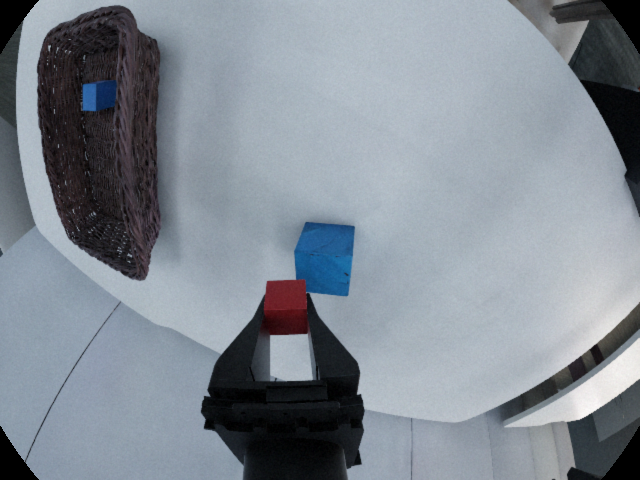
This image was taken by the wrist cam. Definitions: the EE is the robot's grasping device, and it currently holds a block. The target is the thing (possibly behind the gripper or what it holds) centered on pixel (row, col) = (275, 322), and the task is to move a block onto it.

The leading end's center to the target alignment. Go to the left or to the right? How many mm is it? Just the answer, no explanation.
right, 23.9 mm
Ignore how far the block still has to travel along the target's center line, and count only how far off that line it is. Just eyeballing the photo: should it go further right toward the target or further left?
It should go further right.
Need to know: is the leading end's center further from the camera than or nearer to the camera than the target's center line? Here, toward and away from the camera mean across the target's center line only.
nearer
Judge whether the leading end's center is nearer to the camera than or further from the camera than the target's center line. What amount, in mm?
nearer, 5.0 mm
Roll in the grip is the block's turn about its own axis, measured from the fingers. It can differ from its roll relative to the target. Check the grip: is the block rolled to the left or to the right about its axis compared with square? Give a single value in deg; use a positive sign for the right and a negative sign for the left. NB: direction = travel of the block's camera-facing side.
0
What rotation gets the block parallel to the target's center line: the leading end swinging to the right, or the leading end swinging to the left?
right
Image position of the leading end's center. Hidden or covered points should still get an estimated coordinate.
x=287, y=293
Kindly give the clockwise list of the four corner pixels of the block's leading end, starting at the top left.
x=266, y=280, x=305, y=278, x=306, y=305, x=271, y=306
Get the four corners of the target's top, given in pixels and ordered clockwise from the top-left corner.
x=293, y=250, x=353, y=256, x=348, y=297, x=296, y=291
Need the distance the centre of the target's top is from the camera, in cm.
22.6 cm
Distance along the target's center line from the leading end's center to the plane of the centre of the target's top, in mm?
35.7 mm
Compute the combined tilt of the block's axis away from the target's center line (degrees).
14 degrees
